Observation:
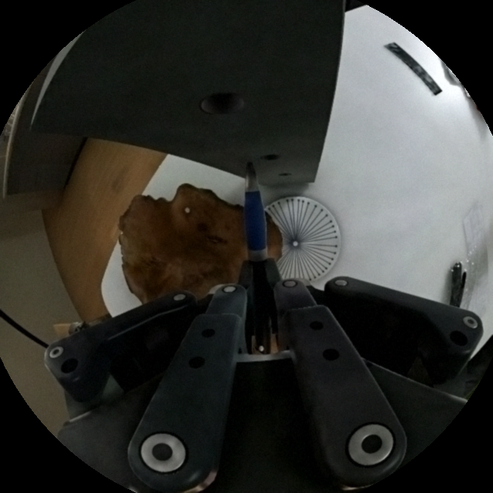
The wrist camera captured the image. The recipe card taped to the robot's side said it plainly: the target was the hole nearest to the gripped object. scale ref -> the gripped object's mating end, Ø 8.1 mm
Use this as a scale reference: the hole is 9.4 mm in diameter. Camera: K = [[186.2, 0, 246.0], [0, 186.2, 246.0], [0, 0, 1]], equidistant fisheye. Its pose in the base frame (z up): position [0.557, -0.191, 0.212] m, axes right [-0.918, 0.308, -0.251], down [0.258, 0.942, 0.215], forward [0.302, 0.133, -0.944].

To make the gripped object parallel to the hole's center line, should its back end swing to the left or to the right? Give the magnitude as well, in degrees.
0°

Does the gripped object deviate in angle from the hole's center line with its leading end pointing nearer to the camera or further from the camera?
Nearer

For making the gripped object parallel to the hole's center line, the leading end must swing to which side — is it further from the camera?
Yes

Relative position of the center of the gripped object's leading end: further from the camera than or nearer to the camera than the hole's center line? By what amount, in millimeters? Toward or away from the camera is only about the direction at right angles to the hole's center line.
Further, 1.2 mm

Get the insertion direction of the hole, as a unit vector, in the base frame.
[-0.24, -0.97, 0.00]

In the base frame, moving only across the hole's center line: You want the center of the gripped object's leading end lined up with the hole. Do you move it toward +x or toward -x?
-x

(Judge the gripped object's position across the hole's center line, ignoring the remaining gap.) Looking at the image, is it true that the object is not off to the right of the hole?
Yes

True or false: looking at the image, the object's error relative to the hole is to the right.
False

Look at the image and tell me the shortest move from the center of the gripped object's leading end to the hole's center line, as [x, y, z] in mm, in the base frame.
[-10.5, 2.7, -0.5]
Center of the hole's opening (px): [271, 157]
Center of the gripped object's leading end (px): [249, 162]
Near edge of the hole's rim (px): [271, 154]
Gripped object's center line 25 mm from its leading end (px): [254, 210]
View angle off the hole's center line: 75°
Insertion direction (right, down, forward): [-0.07, -0.98, -0.20]
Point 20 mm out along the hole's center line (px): [274, 196]
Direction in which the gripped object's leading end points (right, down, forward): [-0.09, -0.94, -0.32]
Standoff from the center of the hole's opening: 1.4 mm
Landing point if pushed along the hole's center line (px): [249, 159]
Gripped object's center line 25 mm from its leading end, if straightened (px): [253, 211]
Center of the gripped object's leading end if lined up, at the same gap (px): [271, 160]
